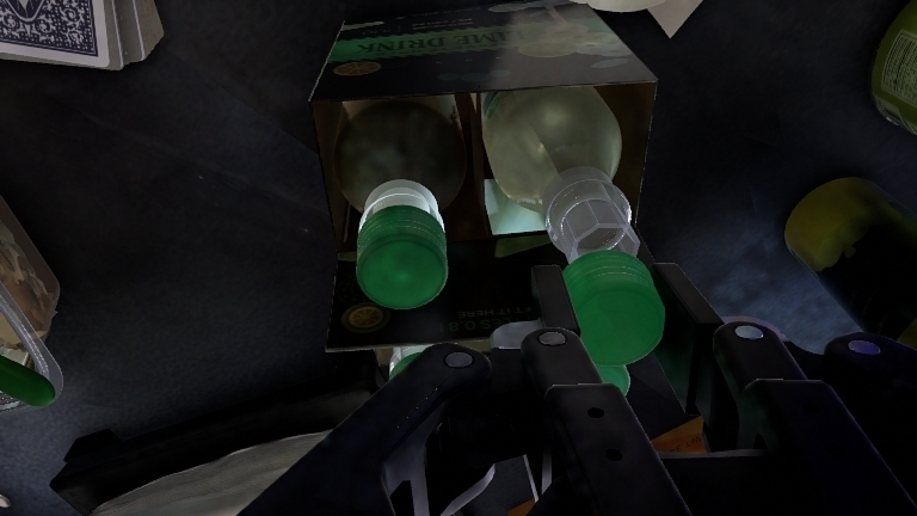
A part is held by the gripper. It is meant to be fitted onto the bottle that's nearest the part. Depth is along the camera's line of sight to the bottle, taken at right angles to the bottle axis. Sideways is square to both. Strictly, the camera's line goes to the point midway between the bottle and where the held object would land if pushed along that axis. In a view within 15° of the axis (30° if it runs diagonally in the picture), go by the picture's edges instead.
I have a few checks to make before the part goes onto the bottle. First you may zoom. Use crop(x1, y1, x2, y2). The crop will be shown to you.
crop(470, 180, 690, 400)
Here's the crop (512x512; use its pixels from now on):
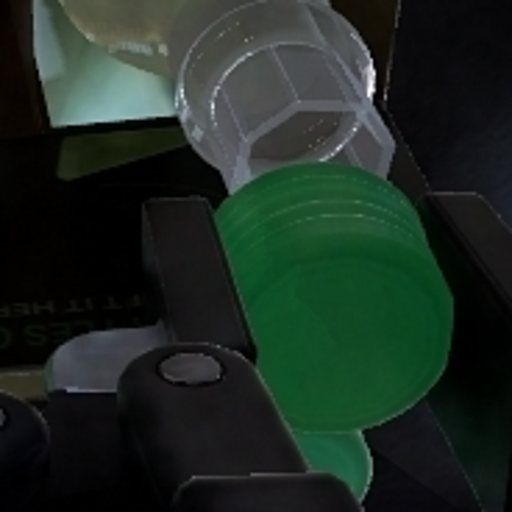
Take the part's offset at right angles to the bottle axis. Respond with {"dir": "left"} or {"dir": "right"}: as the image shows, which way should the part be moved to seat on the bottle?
{"dir": "right"}
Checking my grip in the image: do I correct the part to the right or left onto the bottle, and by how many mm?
Right, 5 mm
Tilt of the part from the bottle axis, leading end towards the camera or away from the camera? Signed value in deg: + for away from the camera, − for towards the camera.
8
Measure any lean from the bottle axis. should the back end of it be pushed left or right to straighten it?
right
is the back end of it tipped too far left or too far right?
left
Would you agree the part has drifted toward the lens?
No
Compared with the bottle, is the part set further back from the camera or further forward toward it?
Further back
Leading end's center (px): [307, 253]
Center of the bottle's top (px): [312, 169]
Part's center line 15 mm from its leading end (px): [331, 328]
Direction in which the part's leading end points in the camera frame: [0.02, -0.48, 0.88]
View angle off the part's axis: 33 degrees
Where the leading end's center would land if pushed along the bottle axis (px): [279, 190]
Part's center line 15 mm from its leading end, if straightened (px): [345, 338]
